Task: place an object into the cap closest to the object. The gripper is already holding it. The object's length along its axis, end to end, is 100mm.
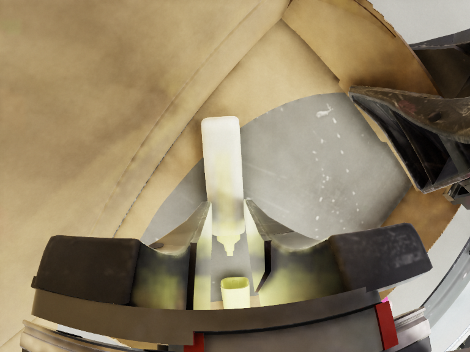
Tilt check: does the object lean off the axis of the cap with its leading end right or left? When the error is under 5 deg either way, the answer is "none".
none
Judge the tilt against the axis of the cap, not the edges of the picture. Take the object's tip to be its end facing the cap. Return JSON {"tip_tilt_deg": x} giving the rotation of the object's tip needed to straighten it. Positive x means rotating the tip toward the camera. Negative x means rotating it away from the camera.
{"tip_tilt_deg": 3}
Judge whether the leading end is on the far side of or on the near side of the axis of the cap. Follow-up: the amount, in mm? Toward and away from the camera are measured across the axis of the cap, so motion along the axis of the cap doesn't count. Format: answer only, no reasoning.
near side, 2.9 mm
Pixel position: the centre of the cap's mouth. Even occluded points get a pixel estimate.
[234, 282]
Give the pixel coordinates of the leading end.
[230, 255]
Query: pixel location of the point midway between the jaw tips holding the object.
[225, 198]
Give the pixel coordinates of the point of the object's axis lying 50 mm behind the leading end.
[225, 194]
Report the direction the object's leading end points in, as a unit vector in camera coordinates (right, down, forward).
[0.05, 0.95, 0.31]
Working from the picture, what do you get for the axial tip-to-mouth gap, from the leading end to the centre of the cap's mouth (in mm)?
30.8 mm
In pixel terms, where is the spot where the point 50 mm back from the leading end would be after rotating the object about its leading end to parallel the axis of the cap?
[224, 193]
